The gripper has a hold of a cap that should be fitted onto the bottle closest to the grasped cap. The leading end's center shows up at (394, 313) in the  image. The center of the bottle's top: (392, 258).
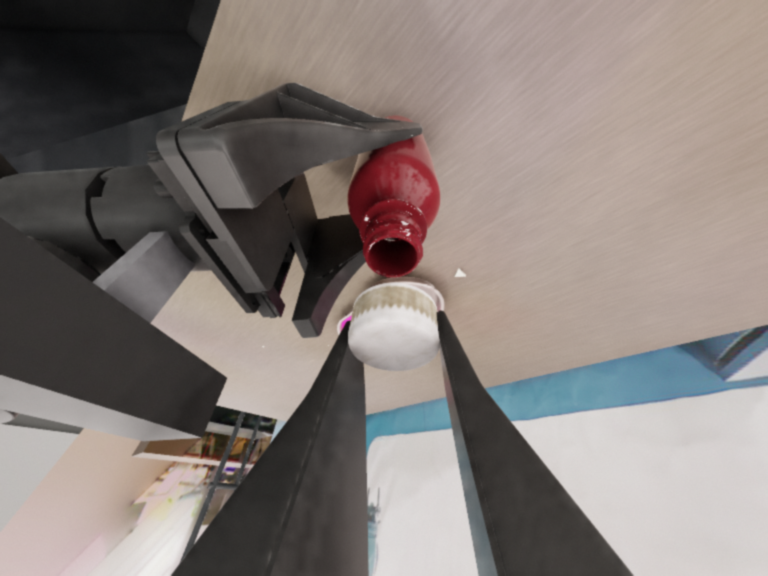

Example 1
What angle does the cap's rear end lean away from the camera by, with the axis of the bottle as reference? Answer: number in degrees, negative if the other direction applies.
-4.9
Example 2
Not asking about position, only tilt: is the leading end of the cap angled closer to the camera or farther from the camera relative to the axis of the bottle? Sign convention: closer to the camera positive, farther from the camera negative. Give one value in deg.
-4.9
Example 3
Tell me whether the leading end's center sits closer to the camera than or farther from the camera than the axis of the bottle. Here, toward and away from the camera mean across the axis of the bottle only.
farther
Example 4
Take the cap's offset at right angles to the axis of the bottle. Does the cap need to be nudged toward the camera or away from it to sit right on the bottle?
Toward it
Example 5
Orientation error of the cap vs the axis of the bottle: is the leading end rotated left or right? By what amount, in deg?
right, 1.6°
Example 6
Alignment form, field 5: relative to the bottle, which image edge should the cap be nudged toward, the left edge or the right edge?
Left edge
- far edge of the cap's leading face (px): (394, 338)
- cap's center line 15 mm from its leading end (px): (393, 349)
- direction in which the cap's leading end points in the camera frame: [0.07, -0.67, 0.74]
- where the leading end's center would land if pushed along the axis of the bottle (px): (394, 262)
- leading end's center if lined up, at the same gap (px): (391, 309)
